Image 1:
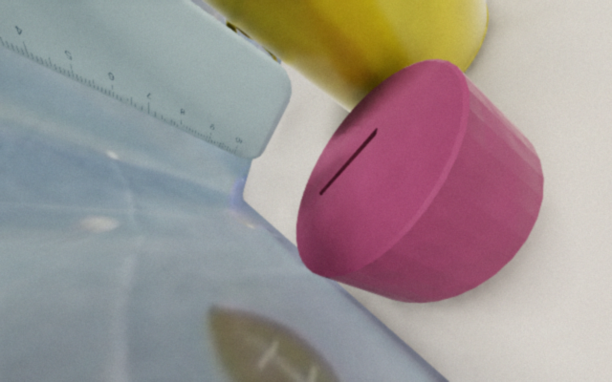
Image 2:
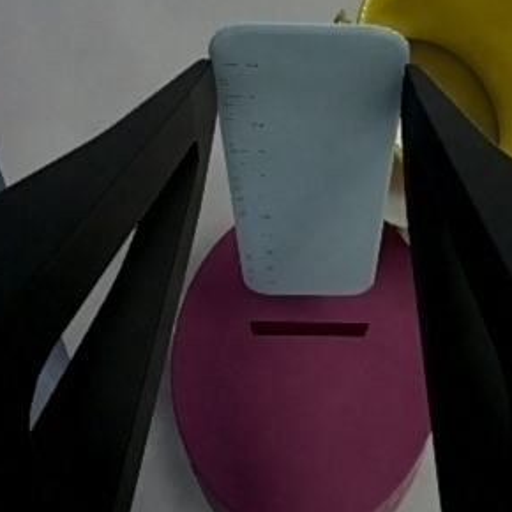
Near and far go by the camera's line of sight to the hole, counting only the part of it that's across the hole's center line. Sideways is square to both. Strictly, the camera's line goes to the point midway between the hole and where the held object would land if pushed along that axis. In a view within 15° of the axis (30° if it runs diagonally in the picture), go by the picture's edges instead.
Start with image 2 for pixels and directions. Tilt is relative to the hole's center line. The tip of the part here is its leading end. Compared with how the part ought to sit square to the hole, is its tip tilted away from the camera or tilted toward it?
Away from the camera
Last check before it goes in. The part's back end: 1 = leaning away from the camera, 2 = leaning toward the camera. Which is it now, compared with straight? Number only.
2
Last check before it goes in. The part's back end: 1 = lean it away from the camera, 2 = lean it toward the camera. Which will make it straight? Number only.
1
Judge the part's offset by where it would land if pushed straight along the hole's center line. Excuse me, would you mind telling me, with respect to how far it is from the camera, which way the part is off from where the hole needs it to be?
Too near the camera
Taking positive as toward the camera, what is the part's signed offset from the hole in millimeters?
+3 mm
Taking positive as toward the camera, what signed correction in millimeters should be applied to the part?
-3 mm
